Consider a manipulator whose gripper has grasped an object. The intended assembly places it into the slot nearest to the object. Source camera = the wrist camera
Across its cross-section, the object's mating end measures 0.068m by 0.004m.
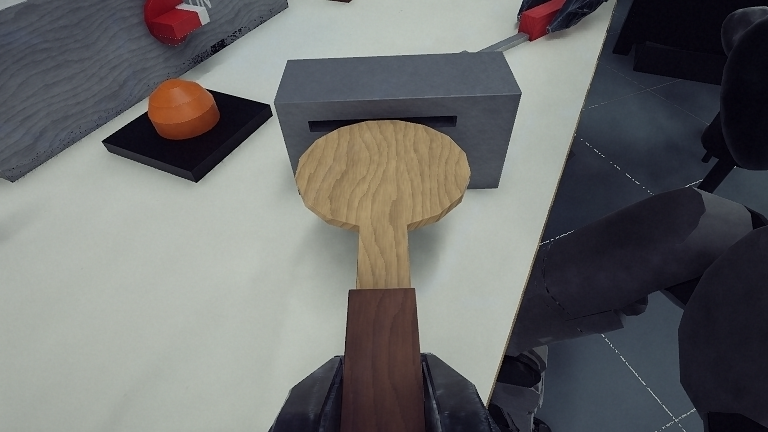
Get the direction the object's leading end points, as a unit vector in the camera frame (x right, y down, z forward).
[-0.01, -0.70, 0.71]
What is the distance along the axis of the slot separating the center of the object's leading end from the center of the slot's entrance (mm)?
4
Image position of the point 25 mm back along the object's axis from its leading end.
x=382, y=155
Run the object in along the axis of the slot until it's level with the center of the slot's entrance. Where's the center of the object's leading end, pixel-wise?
x=382, y=119
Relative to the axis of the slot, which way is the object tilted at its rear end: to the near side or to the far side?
near side
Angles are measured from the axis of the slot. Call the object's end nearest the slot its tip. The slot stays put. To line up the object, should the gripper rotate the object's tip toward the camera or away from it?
Rotate the tip 3.5° toward the camera.
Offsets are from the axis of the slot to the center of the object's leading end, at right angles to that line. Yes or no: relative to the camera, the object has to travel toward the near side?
No
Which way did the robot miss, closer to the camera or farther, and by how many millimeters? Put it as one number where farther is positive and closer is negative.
-3 mm
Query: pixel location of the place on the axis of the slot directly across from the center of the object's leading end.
x=382, y=128
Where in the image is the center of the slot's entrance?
x=382, y=124
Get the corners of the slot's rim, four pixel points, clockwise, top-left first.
x=307, y=121, x=457, y=115, x=455, y=126, x=310, y=132
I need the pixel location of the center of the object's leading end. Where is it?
x=382, y=123
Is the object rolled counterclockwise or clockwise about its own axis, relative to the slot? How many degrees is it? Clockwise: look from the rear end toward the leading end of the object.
0.4 degrees clockwise
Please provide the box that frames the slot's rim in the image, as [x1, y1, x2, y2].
[307, 115, 457, 132]
